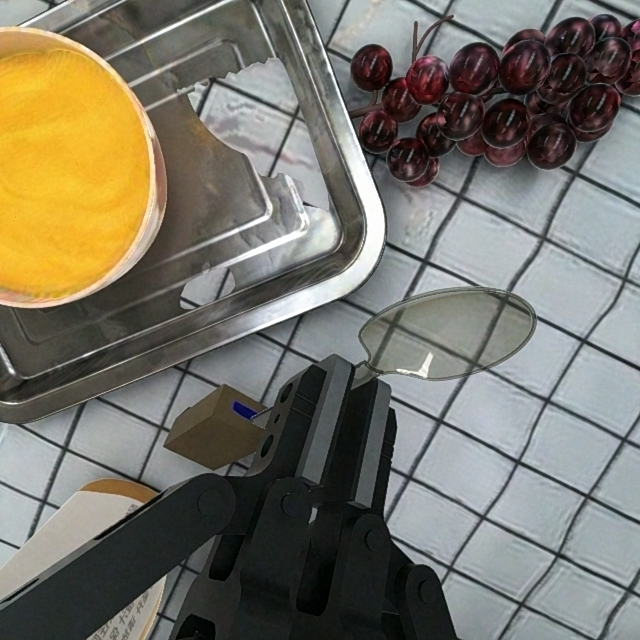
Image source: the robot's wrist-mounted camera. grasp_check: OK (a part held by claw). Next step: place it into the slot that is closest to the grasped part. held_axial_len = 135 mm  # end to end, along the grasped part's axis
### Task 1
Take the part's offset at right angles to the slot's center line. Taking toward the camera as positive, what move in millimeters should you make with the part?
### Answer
-3 mm

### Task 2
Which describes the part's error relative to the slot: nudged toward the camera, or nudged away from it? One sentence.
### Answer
It's nudged toward the camera.

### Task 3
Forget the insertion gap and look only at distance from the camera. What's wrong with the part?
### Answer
Too close to the camera.

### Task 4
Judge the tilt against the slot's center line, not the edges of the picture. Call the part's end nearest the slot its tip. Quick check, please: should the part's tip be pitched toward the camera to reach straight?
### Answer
Yes

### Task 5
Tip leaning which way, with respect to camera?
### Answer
Away from the camera.

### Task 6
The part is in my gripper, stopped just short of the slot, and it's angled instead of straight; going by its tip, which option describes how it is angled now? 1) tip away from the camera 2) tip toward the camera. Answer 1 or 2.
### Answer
1

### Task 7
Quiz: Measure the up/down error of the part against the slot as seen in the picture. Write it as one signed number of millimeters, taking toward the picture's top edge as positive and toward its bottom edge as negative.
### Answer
-7 mm

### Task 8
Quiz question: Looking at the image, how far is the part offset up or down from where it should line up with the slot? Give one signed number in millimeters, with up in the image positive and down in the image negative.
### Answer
-7 mm

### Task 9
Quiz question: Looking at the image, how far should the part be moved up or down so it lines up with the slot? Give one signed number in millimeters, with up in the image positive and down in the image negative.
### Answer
+7 mm
